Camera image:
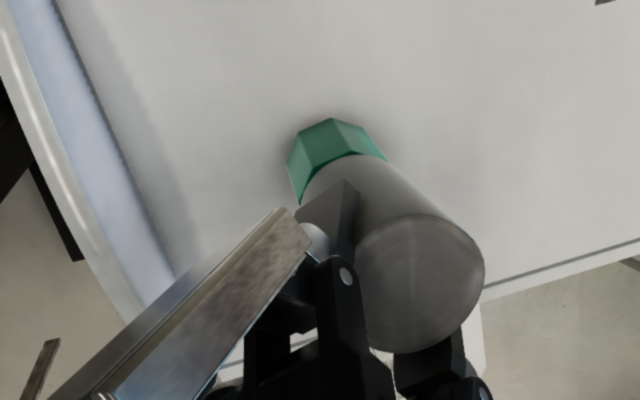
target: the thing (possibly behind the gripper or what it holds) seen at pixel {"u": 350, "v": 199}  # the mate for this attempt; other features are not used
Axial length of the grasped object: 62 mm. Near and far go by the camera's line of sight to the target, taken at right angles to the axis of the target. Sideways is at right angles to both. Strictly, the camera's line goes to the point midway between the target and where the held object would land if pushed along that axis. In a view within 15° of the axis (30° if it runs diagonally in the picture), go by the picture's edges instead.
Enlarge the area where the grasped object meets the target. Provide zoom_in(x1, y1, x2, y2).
zoom_in(200, 10, 490, 300)
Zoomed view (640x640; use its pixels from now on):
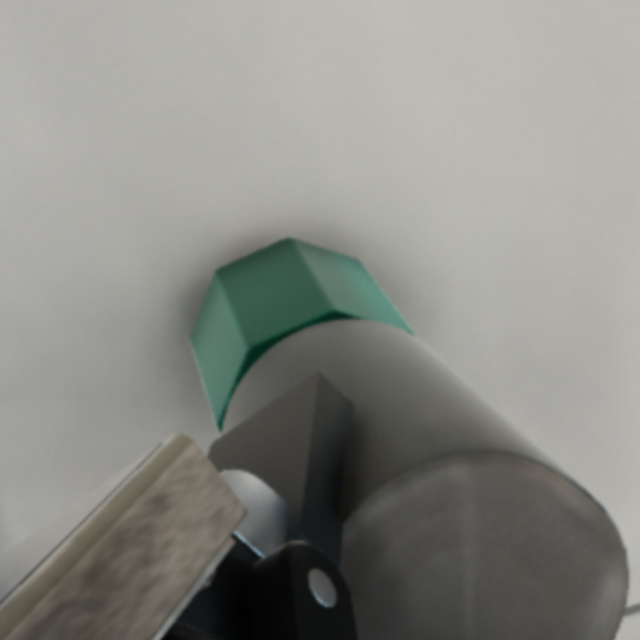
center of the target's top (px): (332, 418)
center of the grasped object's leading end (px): (342, 437)
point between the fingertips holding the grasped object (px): (391, 517)
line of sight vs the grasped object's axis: 26°
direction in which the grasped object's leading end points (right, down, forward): [-0.19, -0.35, 0.92]
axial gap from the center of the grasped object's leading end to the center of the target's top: 2.8 mm
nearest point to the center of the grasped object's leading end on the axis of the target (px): (336, 425)
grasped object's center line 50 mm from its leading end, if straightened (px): (427, 605)
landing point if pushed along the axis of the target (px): (338, 429)

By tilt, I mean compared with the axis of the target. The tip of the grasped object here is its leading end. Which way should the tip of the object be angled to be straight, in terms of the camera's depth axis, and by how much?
Toward the camera, 5°

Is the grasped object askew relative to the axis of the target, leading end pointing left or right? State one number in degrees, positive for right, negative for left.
-3

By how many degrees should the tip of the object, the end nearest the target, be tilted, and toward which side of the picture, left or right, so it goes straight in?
3° to the right

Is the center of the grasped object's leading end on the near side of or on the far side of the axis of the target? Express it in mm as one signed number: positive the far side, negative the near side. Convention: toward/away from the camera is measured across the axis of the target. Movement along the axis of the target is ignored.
+2.6
